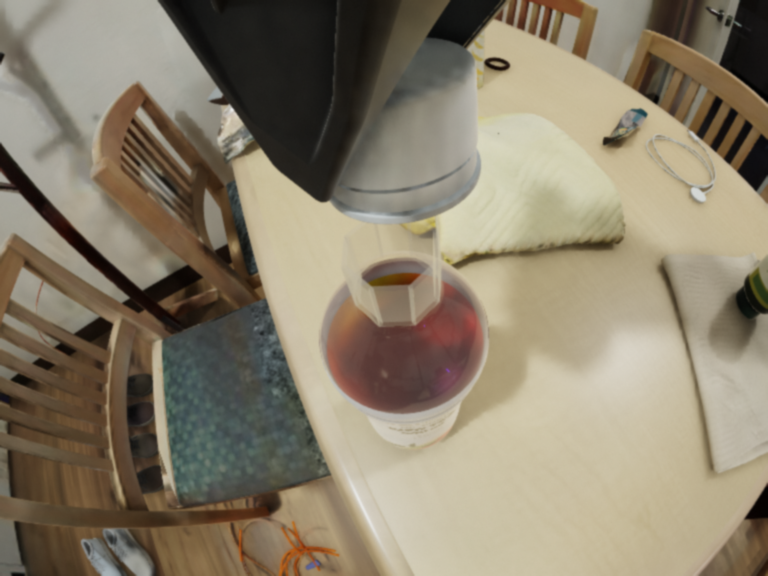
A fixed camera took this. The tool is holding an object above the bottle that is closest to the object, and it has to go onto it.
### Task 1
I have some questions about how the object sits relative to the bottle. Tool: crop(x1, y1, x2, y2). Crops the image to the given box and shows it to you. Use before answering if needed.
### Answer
crop(230, 10, 520, 300)
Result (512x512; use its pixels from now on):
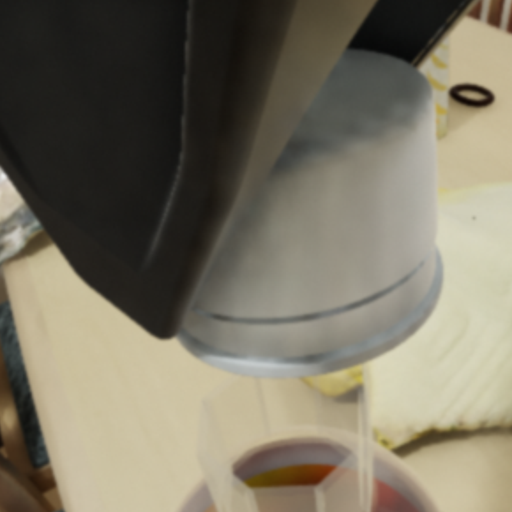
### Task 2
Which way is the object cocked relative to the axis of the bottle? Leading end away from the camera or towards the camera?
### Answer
towards
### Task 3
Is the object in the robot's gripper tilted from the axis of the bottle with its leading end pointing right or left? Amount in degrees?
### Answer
right, 3°
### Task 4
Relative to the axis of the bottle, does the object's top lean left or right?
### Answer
left
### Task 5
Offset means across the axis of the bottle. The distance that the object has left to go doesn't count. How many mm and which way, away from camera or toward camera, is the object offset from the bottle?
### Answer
2.7 mm away from the camera.
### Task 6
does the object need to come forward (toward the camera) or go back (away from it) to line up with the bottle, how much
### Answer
forward, 2.7 mm
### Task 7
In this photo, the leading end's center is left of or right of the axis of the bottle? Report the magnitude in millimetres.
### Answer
right, 4.9 mm
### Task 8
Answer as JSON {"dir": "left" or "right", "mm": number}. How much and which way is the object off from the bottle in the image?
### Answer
{"dir": "right", "mm": 4.9}
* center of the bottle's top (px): (282, 419)
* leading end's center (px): (302, 280)
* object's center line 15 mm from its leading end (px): (279, 165)
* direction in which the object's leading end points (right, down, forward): [0.18, 0.55, 0.82]
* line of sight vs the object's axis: 54°
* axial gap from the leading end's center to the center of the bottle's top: 21.9 mm
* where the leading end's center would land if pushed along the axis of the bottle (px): (315, 400)
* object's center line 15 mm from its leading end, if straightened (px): (289, 167)
